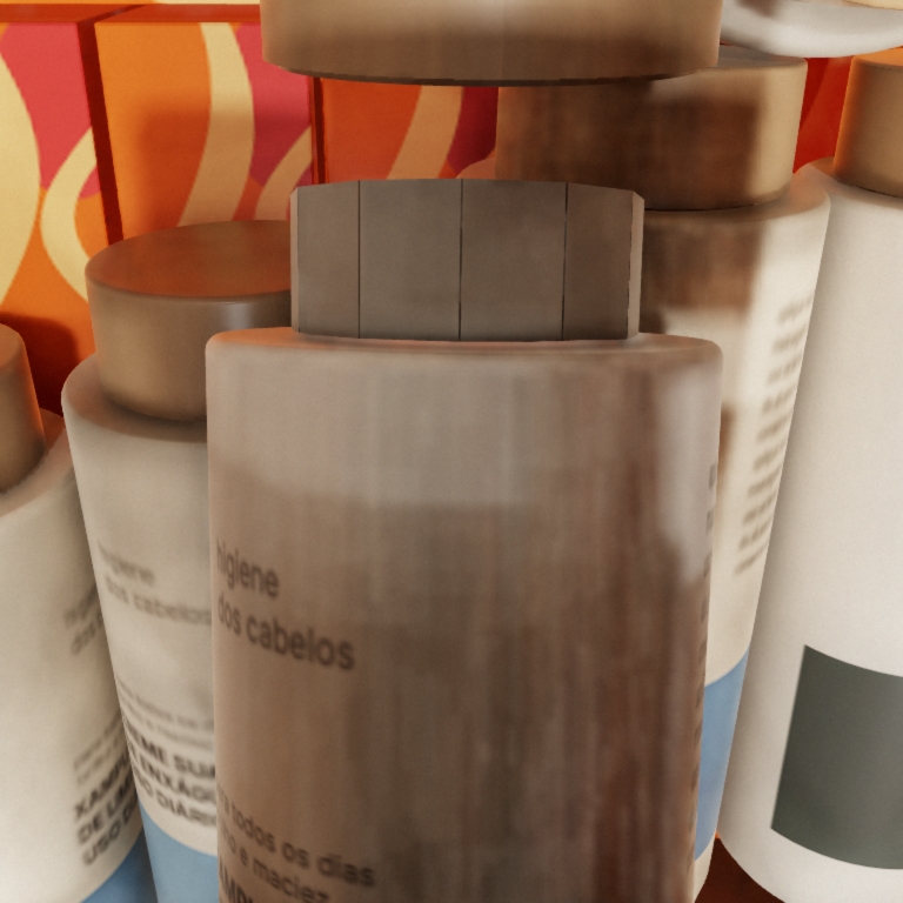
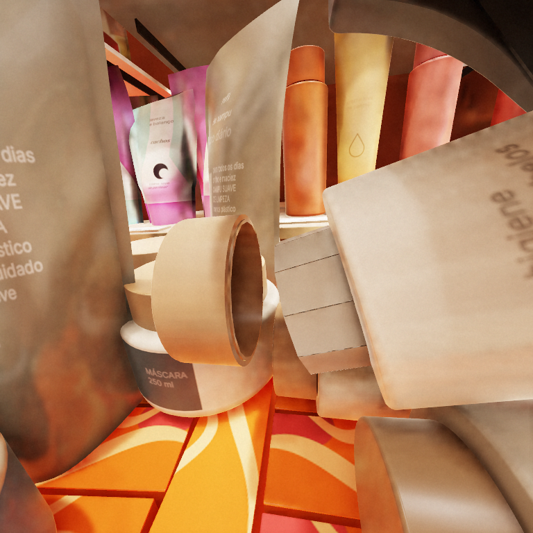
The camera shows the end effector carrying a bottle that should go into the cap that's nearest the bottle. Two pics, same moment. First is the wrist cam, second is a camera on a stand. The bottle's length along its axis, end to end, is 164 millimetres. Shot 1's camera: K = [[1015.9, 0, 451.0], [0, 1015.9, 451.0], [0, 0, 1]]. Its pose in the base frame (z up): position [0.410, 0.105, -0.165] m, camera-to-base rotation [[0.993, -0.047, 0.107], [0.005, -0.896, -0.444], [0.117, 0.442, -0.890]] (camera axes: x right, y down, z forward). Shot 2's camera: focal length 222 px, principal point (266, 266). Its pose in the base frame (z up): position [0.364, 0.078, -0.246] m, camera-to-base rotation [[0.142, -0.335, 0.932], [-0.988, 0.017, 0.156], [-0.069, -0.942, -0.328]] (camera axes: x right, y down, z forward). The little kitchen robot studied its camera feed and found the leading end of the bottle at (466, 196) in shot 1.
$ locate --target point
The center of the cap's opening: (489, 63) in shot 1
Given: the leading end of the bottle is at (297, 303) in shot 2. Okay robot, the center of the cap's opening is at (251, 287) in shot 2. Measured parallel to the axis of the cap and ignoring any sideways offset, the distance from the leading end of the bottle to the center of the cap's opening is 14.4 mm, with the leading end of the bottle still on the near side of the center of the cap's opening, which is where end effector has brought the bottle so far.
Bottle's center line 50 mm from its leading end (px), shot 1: (459, 621)
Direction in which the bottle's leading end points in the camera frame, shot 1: [0.02, -0.99, -0.16]
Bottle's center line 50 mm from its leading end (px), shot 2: (495, 256)
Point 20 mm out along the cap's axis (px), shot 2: (316, 287)
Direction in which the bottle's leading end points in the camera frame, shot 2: [-0.92, 0.27, 0.29]
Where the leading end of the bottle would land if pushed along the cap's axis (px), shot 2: (251, 303)
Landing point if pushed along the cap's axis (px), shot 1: (467, 59)
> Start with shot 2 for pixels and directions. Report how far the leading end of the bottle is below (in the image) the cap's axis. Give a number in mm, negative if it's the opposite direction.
4.8
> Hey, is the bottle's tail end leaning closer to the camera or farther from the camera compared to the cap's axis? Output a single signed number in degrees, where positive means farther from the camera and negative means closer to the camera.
-10
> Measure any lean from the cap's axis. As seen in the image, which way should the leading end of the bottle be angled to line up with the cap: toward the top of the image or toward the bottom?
top
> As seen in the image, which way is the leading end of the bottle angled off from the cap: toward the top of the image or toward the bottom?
bottom
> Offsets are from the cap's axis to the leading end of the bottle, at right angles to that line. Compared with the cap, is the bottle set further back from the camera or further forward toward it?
Further back
